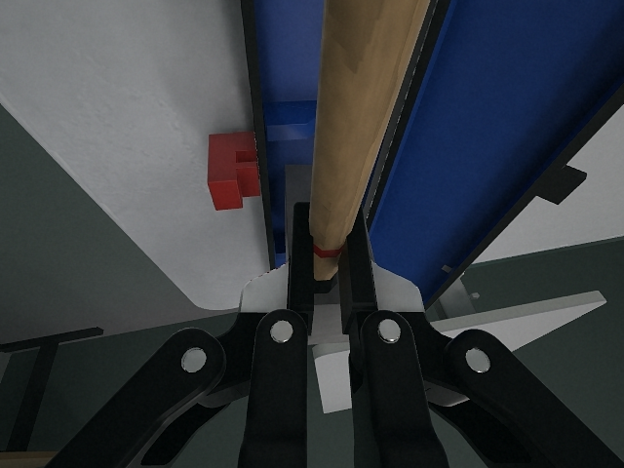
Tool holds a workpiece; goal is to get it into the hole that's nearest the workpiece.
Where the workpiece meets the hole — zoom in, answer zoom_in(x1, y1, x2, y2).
zoom_in(240, 210, 380, 350)
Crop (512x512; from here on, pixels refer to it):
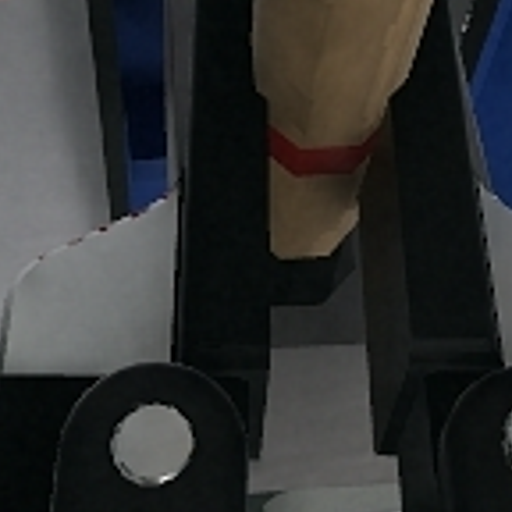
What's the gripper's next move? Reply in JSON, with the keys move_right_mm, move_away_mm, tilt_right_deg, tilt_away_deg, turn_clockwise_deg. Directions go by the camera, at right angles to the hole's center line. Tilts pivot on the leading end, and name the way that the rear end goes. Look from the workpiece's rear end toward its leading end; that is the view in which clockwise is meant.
{"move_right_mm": -0.2, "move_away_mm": 0.1, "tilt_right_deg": 0, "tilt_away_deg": 9, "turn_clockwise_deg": 0}
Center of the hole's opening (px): [289, 247]
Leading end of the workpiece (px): [298, 206]
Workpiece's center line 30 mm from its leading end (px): [324, 76]
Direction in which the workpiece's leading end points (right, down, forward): [-0.04, 0.46, 0.89]
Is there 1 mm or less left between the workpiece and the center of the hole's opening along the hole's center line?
No
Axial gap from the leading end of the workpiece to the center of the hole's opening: 9.6 mm
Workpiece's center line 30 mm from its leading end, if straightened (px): [331, 30]
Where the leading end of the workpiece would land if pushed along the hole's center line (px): [290, 248]
